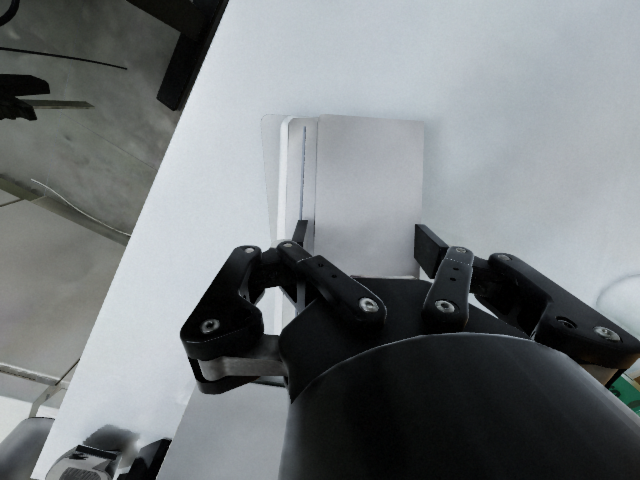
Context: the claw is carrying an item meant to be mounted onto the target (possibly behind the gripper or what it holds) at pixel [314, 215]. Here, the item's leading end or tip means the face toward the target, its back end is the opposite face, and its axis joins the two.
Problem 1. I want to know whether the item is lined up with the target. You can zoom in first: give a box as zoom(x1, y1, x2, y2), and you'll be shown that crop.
zoom(120, 20, 510, 410)
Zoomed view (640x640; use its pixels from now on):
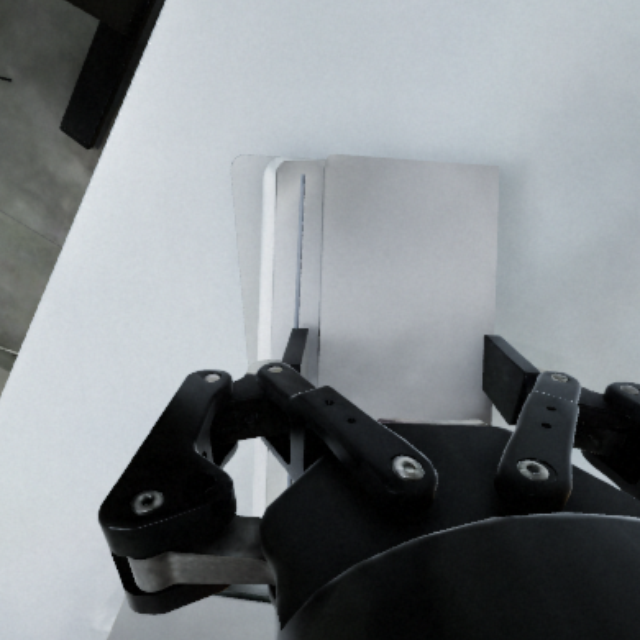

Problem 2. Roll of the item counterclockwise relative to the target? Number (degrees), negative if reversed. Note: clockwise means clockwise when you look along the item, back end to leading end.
-1.2

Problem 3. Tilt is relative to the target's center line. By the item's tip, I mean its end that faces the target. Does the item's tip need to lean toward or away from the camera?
It needs to lean toward the camera.

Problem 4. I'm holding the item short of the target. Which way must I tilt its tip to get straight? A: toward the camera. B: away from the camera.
A

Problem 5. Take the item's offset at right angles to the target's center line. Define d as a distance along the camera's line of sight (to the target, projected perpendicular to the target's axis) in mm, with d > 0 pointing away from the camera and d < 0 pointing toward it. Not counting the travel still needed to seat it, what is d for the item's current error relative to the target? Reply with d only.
-3

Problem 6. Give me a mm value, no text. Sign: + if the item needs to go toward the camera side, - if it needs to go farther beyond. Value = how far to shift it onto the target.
-3
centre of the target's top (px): x=319, y=320
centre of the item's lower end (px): x=365, y=356
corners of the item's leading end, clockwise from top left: x=263, y=164, x=476, y=173, x=465, y=547, x=251, y=543
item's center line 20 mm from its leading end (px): x=371, y=356
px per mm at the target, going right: 1.6
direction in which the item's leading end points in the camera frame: [-0.03, 0.00, 1.00]

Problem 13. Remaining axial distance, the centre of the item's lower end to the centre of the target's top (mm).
Hard to tell at this size: about 45 to 69 mm. A closer look would settle it.
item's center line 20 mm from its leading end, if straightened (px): x=370, y=379
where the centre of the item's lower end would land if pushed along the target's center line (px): x=354, y=311
